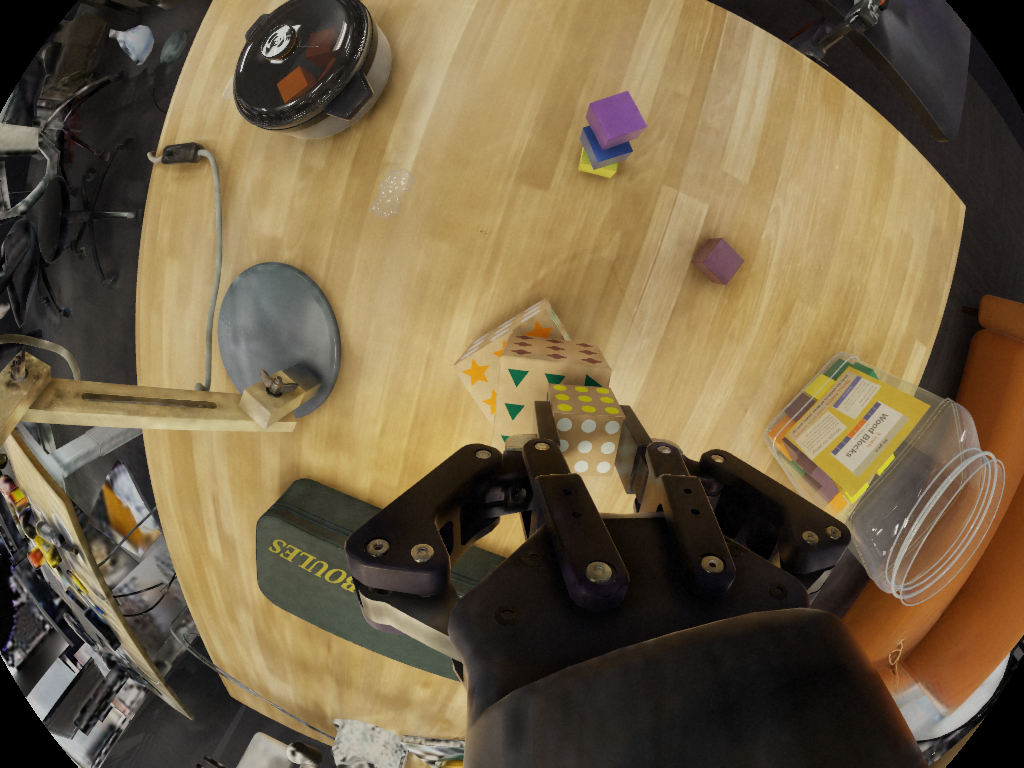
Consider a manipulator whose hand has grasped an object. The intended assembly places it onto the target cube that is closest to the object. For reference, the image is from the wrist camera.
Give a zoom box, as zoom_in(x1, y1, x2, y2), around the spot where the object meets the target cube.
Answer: zoom_in(440, 270, 720, 550)
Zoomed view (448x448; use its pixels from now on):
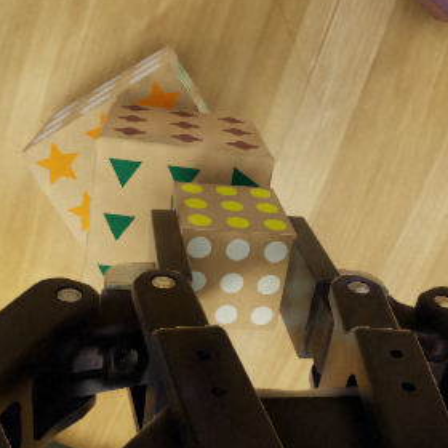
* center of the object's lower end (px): (216, 229)
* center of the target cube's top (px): (174, 230)
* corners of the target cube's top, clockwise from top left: (96, 135), (275, 158), (244, 315), (81, 295)
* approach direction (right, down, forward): [0.08, -0.31, 0.95]
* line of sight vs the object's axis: 28.7°
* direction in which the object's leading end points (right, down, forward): [0.01, -0.39, 0.92]
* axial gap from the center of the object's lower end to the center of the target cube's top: 8 mm
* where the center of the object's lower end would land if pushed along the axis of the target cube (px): (214, 220)
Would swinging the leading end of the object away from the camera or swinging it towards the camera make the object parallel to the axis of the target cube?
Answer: away
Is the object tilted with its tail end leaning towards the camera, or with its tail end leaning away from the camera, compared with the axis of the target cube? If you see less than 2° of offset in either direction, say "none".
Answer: away
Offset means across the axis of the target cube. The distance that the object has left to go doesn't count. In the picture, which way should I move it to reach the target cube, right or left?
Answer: left
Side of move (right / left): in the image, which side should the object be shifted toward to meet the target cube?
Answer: Left
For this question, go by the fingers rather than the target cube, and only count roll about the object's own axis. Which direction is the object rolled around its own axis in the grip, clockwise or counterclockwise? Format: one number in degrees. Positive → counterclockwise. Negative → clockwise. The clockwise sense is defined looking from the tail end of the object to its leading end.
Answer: -1.0
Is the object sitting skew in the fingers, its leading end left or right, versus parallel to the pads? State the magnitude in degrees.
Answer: right, 0.1°
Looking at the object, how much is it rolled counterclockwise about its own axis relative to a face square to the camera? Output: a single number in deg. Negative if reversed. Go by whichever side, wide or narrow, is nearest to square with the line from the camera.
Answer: -22.2
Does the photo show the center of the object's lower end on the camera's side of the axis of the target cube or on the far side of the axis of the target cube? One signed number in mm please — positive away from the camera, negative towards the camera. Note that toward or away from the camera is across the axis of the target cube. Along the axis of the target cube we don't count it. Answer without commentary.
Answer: -2
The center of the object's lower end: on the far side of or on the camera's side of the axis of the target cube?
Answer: camera's side
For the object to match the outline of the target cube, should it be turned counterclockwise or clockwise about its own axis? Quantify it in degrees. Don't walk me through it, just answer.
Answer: clockwise, 1.8°
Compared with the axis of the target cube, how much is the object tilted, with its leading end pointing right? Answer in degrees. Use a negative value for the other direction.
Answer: -3.3
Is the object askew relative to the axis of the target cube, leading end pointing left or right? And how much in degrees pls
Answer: left, 3.3°
